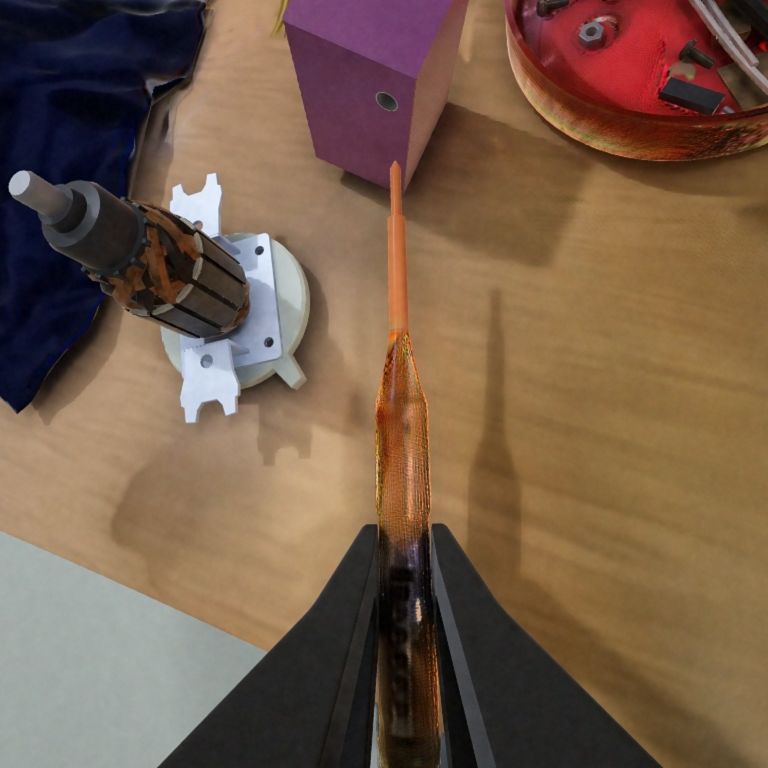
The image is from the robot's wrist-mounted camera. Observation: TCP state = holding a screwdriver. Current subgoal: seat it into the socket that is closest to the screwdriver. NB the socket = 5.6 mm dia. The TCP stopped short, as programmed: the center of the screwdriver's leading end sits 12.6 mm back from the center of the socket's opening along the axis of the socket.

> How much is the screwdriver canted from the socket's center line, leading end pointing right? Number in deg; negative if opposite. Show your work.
Leading end at [395, 161]
50 mm back along its center line: [399, 359]
If it were straight, that would be at [311, 341]
The difference has a component of 84.3 px right
At about 4.12 px/mm, that's 84.3 / 4.12 = 20.5 mm
Its tail end leans asin(20.5 / 50) = 24° that way, so its leading end points left
Answer: -24

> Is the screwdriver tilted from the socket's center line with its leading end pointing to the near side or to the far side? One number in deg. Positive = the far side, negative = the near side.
8

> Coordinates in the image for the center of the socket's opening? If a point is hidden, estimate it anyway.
[386, 101]

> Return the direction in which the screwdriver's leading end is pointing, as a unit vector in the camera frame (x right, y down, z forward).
[-0.02, -0.99, 0.10]

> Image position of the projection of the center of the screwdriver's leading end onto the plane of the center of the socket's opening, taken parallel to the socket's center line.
[415, 117]
